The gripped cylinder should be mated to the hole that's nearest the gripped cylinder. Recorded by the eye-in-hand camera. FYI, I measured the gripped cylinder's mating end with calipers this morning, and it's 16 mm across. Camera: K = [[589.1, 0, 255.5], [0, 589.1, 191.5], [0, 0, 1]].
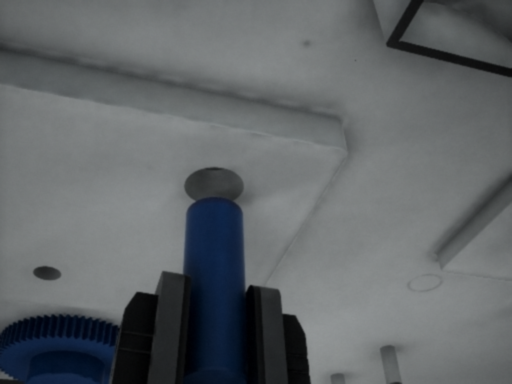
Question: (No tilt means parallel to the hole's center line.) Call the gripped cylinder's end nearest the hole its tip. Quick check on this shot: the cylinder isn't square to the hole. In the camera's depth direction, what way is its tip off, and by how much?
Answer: Away from the camera, 4°
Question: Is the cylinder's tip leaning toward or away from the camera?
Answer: It's leaning away from the camera.
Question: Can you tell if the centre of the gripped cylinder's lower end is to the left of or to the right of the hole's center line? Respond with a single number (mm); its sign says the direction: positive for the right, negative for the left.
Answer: 0
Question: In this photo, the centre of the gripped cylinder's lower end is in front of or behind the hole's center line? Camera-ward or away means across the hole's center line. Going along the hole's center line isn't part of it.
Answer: behind
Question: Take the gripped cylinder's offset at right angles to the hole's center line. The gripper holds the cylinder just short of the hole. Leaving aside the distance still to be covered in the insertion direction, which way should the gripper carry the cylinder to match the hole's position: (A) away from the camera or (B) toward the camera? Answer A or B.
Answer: B
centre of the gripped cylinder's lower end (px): (214, 214)
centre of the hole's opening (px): (214, 187)
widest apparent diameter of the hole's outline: 59 px
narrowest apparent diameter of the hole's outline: 37 px
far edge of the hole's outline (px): (214, 205)
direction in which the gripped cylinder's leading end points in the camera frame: [-0.04, -0.73, 0.68]
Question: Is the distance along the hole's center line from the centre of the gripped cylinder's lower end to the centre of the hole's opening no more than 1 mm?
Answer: no
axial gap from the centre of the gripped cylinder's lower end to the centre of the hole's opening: 9 mm
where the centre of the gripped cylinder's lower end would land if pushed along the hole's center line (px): (214, 191)
